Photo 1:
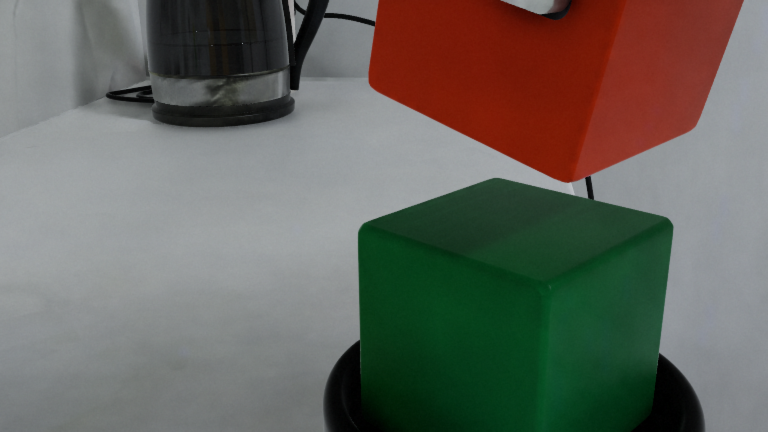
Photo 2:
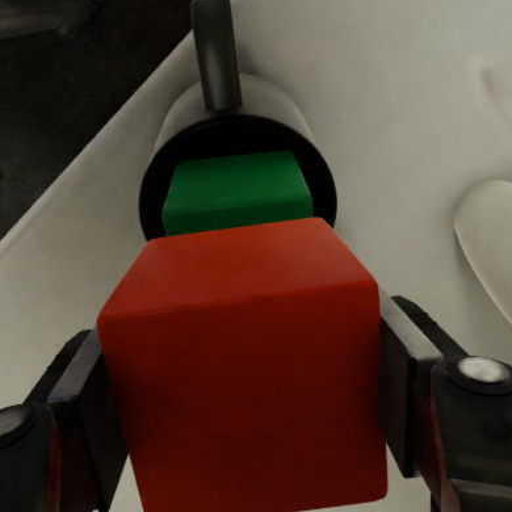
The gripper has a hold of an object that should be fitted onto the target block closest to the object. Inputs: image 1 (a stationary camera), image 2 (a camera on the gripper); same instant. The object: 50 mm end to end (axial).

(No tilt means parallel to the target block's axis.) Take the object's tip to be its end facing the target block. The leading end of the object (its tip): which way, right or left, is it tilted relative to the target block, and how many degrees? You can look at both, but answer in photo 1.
Left, 11°

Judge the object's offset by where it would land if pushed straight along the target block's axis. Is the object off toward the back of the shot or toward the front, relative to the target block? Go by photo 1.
Toward the front

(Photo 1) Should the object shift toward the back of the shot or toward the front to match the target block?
Toward the back

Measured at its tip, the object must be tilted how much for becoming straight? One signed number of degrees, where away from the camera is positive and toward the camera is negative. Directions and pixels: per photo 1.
-8°

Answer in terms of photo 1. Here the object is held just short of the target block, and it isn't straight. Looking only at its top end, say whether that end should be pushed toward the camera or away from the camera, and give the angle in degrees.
Away from the camera, 8°

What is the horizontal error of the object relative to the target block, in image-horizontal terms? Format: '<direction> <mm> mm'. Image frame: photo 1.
right 2.6 mm

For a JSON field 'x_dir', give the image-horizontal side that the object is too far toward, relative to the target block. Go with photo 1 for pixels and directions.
right
